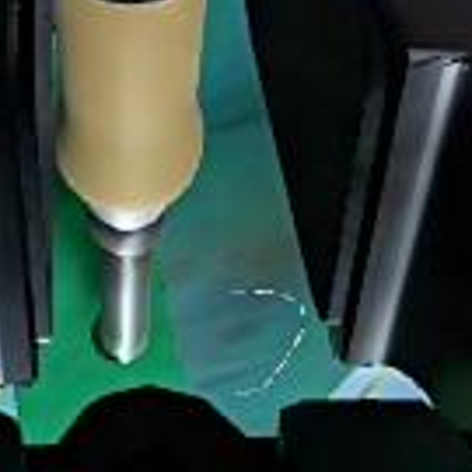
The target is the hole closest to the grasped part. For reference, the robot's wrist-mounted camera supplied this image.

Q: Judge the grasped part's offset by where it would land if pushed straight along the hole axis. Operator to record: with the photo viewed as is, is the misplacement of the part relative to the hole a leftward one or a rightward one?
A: Rightward
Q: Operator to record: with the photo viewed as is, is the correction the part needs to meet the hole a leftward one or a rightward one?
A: Leftward
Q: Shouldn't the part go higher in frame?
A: Yes
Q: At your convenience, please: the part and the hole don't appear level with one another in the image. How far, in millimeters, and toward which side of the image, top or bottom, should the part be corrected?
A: Toward the top, 4.6 mm
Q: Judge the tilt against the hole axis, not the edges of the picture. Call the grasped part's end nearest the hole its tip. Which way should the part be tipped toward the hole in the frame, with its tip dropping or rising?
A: rising
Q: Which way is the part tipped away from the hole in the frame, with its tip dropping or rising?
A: dropping
